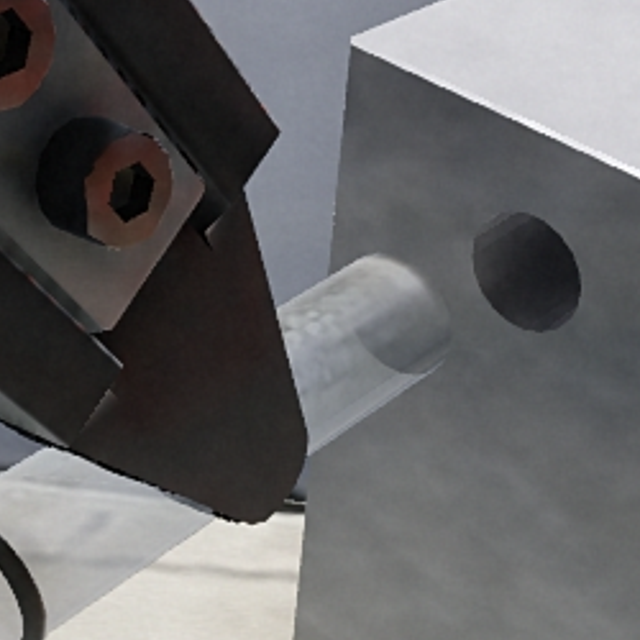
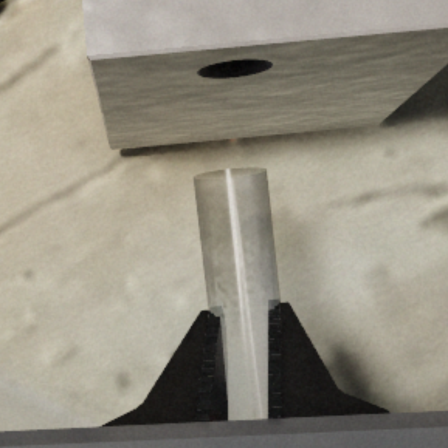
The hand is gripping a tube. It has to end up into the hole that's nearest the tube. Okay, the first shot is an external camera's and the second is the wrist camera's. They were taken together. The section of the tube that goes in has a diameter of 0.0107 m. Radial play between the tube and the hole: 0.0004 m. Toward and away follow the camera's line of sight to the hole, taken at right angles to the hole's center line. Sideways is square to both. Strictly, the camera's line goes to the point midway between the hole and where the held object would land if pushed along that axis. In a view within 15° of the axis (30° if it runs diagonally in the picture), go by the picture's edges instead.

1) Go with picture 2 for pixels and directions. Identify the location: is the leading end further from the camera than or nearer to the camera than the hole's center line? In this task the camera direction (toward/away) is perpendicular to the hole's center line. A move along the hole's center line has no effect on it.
nearer

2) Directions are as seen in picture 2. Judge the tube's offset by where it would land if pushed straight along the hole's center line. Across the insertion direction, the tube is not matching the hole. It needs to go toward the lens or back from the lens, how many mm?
Back from the lens, 1.6 mm.
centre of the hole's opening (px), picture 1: [525, 272]
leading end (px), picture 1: [397, 315]
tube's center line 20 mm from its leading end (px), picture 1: [232, 420]
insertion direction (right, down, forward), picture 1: [0.47, -0.47, 0.75]
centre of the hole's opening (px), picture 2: [234, 69]
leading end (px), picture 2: [229, 173]
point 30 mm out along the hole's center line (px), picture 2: [257, 269]
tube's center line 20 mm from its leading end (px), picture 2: [245, 312]
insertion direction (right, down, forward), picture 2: [-0.09, -0.97, 0.20]
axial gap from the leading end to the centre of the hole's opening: 15.9 mm
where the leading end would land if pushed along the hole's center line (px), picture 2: [218, 68]
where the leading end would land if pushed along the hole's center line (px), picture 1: [503, 247]
